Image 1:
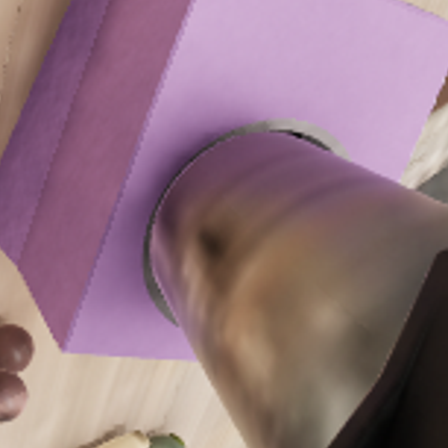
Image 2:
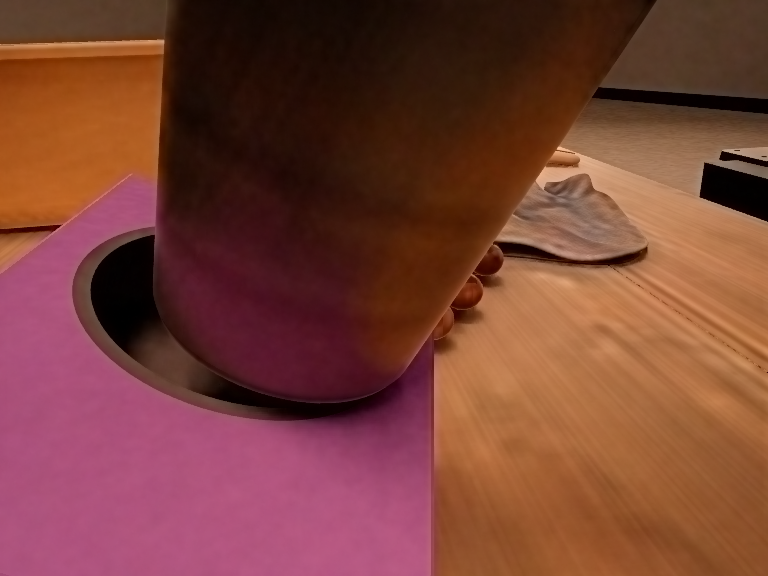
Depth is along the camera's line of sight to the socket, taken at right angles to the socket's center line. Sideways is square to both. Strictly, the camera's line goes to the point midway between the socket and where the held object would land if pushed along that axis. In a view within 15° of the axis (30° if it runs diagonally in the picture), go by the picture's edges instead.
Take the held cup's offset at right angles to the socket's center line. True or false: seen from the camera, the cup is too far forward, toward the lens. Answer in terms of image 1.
True
